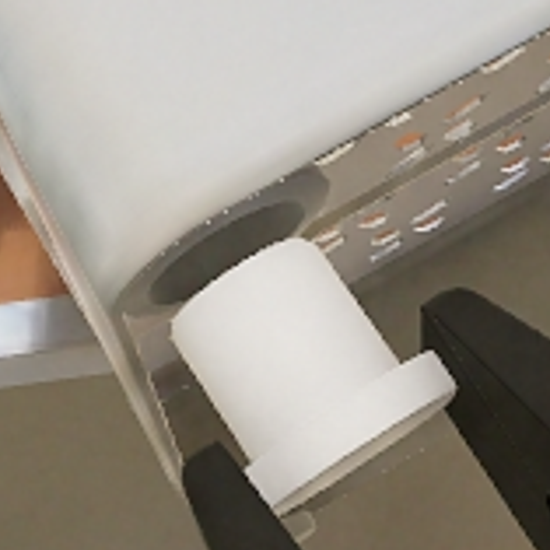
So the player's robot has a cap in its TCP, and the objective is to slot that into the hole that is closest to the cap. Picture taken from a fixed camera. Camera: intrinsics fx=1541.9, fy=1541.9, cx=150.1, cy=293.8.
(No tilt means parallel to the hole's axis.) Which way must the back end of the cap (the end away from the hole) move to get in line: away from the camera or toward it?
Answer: Toward it
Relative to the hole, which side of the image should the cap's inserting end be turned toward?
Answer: Right
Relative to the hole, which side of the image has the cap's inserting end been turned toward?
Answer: Left
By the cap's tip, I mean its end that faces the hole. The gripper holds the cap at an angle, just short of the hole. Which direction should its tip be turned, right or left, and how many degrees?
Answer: Right, 2.8 degrees
